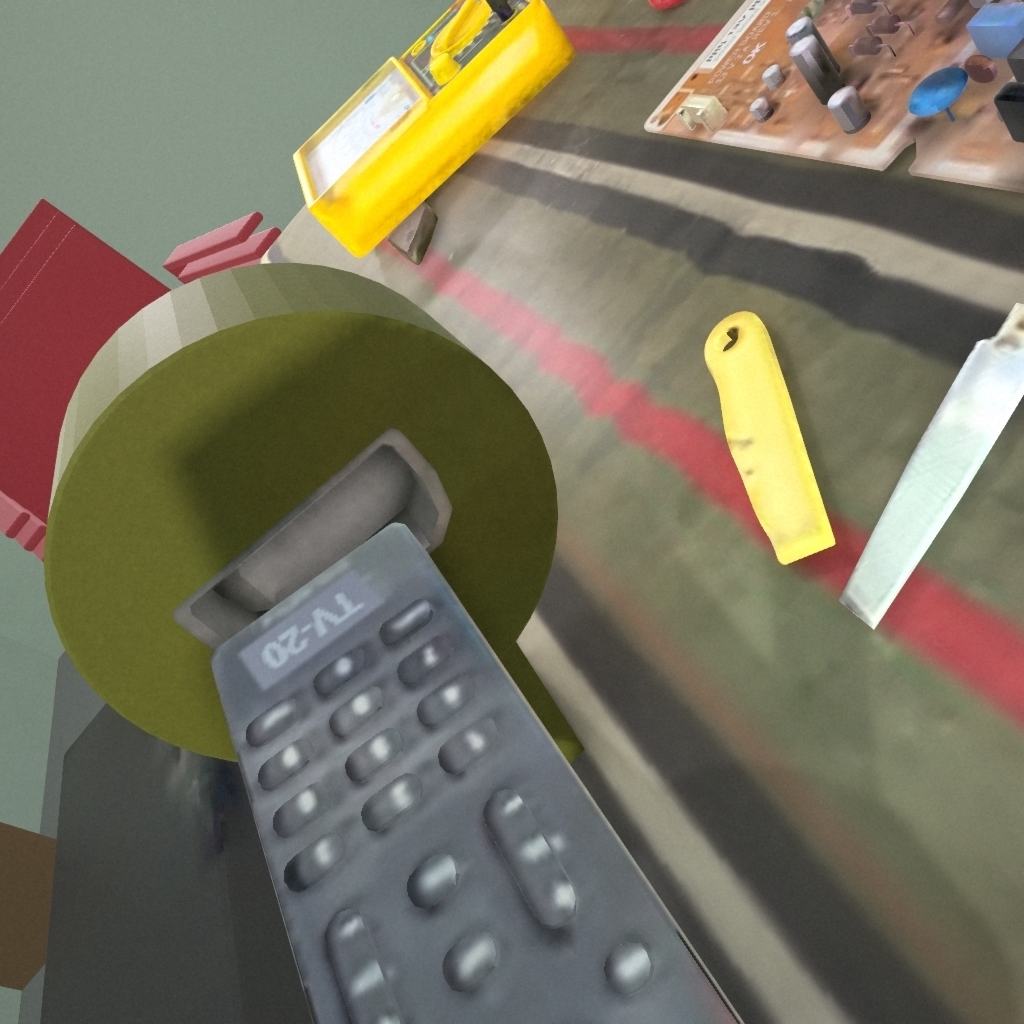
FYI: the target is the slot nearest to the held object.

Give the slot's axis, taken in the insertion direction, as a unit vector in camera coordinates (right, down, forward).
[-0.36, -0.43, 0.83]

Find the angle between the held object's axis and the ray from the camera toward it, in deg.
42.9

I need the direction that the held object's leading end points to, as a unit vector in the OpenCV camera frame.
[-0.44, -0.53, 0.72]

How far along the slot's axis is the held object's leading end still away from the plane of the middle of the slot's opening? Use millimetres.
4.4 mm

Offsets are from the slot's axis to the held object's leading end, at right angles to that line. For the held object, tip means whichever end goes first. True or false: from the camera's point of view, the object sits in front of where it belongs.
False

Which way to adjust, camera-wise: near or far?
Near.

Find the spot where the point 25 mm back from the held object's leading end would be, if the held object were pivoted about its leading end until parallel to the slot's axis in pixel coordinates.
(359, 690)

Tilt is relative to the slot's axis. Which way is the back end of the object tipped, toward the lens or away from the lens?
Away from the lens

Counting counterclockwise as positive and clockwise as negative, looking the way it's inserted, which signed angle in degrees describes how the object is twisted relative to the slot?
-5.5°

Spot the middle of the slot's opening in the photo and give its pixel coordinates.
(327, 563)

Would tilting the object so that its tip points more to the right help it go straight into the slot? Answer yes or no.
yes

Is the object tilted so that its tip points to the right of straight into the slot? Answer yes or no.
no

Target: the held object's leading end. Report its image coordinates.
(330, 612)

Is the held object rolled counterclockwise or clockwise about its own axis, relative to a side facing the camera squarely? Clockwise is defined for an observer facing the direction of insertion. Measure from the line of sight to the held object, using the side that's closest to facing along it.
counterclockwise

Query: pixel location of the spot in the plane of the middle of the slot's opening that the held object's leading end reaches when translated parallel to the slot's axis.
(325, 600)
